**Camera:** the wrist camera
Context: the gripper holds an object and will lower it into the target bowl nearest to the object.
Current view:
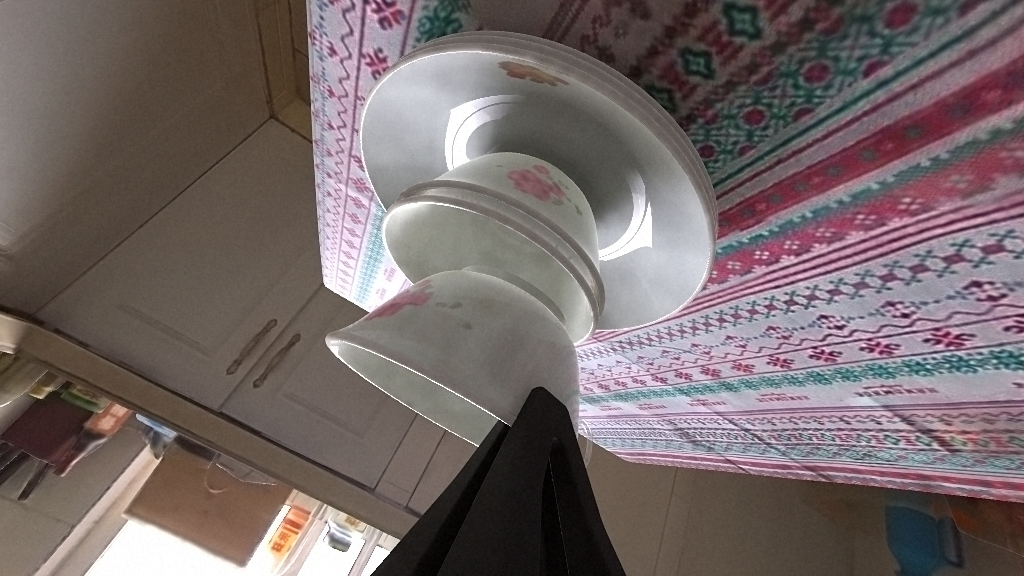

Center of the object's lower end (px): x=510, y=304
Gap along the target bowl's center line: 4.1 mm
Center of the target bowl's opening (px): x=483, y=287
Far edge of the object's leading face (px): x=498, y=322
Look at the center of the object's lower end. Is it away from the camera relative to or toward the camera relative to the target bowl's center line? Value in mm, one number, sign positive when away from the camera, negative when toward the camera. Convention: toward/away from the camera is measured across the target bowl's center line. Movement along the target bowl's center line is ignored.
-5.3
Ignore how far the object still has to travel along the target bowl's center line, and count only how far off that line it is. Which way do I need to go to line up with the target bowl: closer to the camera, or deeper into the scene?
Deeper into the scene.
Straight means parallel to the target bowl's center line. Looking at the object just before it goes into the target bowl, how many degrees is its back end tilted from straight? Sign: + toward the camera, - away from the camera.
-2°
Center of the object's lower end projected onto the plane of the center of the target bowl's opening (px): x=514, y=297
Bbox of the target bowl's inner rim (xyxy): [385, 204, 589, 345]
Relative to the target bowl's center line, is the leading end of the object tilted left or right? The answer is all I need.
Right
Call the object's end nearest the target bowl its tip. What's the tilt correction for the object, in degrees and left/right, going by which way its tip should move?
2° left
